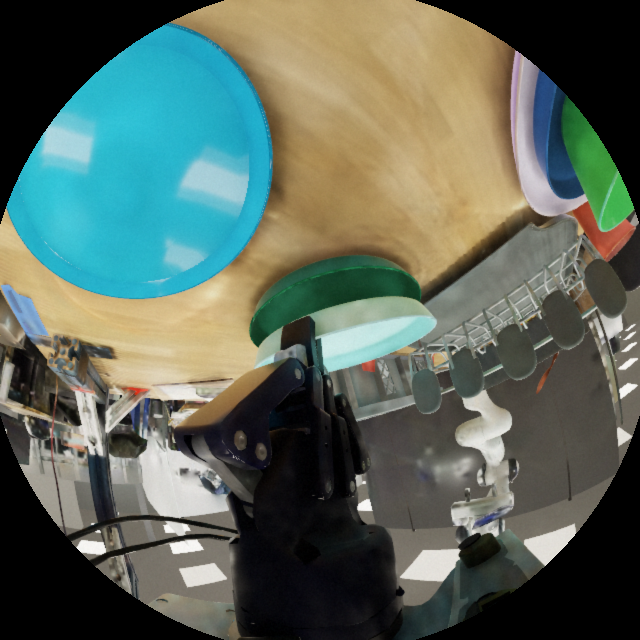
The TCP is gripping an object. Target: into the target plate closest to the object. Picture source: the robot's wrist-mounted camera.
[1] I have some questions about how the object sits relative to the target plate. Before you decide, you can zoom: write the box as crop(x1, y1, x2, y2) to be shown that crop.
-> crop(220, 150, 570, 500)
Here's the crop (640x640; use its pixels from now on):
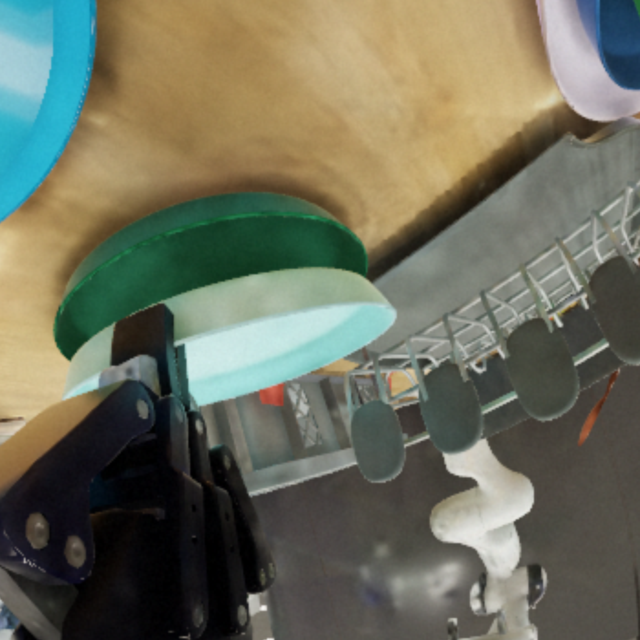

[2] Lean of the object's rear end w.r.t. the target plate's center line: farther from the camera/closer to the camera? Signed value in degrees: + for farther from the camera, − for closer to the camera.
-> +7
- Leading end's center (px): [223, 339]
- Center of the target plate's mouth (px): [217, 320]
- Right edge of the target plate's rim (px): [361, 278]
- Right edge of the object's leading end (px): [361, 297]
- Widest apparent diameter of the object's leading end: 304 px
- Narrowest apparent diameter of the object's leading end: 88 px
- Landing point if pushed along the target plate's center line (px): [217, 319]
